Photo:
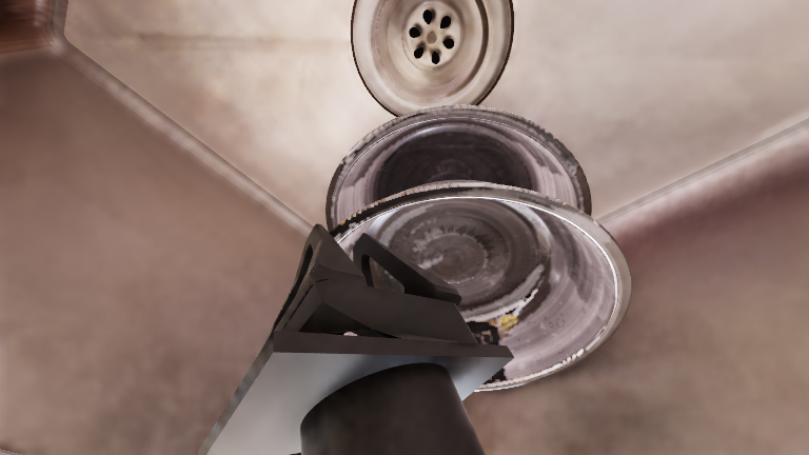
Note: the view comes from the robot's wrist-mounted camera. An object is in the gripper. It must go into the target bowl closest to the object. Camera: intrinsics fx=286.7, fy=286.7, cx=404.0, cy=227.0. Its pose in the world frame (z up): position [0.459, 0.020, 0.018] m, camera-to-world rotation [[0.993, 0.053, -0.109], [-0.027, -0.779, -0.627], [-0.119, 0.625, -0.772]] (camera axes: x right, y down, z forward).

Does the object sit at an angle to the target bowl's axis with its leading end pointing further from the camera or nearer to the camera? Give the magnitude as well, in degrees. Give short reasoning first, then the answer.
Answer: Leading end at [451, 258]
30 mm back along its center line: [453, 286]
If it were straight, that would be at [452, 286]
The difference has a component of 0.8 px nearer to the camera
At about 0.87 px/mm, that's 0.8 / 0.87 = 0.9 mm
Its back end leans asin(0.9 / 30) = 2° that way, so its leading end points further from the camera
=> 2° further
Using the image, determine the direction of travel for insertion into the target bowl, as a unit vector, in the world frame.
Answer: [0.00, 0.00, -1.00]
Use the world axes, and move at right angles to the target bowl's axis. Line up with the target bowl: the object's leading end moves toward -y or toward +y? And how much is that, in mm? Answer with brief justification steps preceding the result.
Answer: Move to the right ≈ -2.0 mm, along [1.00, 0.08, 0.00]
Move further from the camera ≈ -18.7 mm, along [0.08, -1.00, 0.00]
y: -2.0 × 0.08 + -18.7 × -1.0 = 18.5 mm
=> 18.5 mm +y
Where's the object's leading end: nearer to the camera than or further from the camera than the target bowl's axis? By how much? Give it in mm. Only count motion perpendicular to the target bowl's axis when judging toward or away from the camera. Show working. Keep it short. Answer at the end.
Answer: Leading end at [451, 258], target bowl at [449, 237]
Gap along the axis ≈ 5.3 mm
Pushed straight in, it lands at [451, 254]
Its miss has a component of 16.7 px further from the camera
Scale that way ≈ 0.89 px/mm
Offset = 16.7 / 0.89 = 18.8 mm
=> 18.8 mm further
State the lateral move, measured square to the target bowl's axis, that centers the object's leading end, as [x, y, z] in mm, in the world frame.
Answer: [-3.4, 18.5, 0.0]
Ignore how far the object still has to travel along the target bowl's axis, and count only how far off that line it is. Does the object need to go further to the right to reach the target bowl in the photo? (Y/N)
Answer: N
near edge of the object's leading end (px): [451, 197]
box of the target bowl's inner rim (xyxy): [334, 118, 580, 308]
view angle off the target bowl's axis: 41°
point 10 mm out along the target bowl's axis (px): [449, 246]
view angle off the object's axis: 43°
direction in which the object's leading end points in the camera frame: [0.08, -0.60, 0.80]
